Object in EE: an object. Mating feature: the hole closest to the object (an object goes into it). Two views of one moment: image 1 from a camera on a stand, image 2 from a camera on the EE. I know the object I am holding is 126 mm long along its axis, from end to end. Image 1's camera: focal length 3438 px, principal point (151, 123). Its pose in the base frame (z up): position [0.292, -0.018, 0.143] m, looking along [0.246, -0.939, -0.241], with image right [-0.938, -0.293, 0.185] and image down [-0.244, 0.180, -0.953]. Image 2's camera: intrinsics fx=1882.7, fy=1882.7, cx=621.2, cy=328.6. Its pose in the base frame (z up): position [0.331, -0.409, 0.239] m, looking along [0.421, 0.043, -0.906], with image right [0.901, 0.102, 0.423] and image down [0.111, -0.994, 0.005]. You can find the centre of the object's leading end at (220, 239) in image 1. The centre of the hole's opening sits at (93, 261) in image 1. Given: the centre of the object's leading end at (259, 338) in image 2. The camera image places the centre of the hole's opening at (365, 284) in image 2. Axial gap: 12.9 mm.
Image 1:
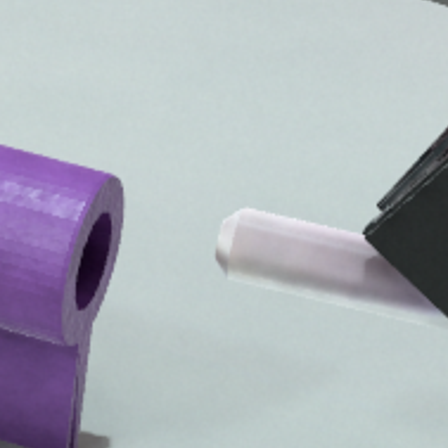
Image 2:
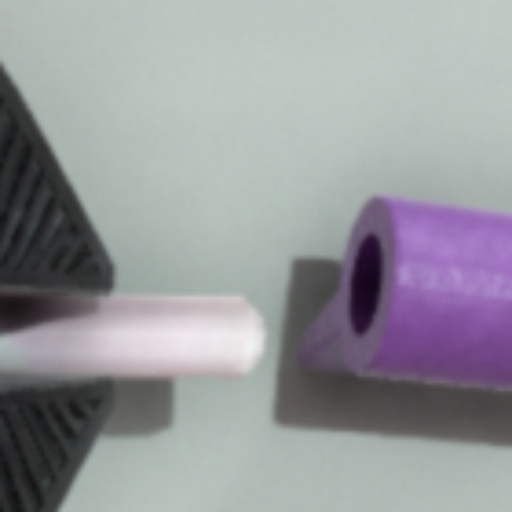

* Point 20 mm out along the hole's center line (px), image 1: (252, 304)
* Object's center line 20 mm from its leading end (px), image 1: (383, 277)
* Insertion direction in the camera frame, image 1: [-0.94, -0.24, 0.25]
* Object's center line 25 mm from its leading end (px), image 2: (26, 335)
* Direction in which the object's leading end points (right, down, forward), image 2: [0.90, 0.01, 0.43]
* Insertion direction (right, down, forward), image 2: [0.90, 0.11, 0.42]
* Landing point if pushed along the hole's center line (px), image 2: (370, 350)
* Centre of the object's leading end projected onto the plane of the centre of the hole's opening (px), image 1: (119, 212)
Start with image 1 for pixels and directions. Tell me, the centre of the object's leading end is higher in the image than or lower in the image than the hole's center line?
Higher
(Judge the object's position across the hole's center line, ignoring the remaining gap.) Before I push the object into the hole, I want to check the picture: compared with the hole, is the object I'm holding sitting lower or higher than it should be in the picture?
higher
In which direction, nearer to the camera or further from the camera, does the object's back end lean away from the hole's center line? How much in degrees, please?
Further, 5°
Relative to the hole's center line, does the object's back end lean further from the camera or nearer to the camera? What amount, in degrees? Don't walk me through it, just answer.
Further, 5°
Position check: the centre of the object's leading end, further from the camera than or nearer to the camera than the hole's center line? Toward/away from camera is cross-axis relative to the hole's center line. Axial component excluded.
Further
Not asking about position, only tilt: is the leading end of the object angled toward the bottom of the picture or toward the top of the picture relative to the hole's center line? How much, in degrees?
Down, 2°
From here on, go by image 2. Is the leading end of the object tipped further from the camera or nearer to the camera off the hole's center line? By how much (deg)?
Further, 1°
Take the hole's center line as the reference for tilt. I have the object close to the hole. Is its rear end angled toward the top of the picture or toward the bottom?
Bottom
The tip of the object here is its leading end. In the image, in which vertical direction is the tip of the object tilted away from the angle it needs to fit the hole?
Up
